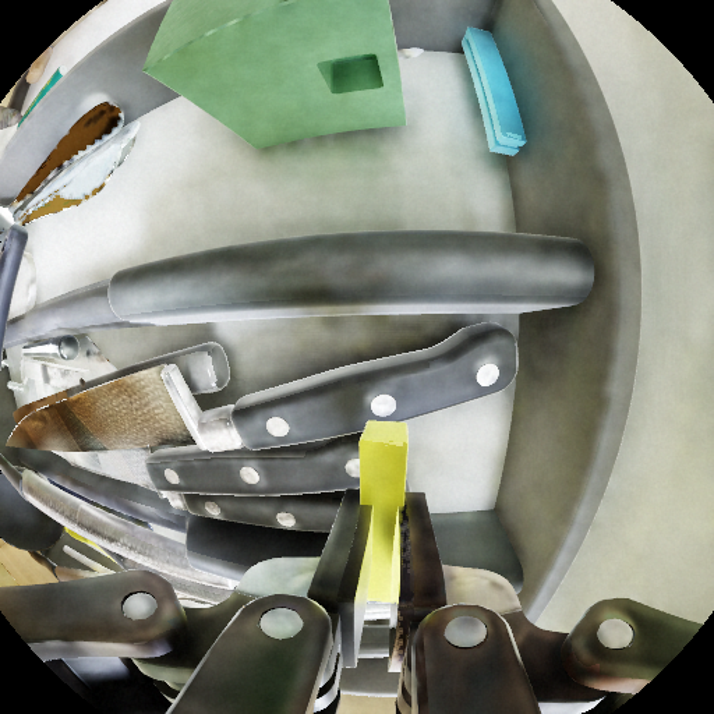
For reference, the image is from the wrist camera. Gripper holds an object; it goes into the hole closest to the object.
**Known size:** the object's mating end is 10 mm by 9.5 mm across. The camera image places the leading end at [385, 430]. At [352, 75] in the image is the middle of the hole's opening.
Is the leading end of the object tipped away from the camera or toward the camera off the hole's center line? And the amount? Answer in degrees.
toward, 1.0°

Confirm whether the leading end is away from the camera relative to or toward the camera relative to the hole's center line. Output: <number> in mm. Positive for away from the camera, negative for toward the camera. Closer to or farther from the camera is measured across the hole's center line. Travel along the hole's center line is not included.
-9.0

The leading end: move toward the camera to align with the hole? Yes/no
no

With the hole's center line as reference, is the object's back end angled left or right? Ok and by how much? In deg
left, 1.2°

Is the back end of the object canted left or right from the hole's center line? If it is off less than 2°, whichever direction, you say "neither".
neither
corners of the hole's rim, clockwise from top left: [315, 63], [376, 53], [384, 87], [332, 94]
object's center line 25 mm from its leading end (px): [382, 520]
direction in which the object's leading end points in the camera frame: [-0.01, -0.98, -0.21]
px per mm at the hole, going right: 4.0

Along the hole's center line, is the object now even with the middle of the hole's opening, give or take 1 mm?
no
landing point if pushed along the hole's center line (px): [370, 52]
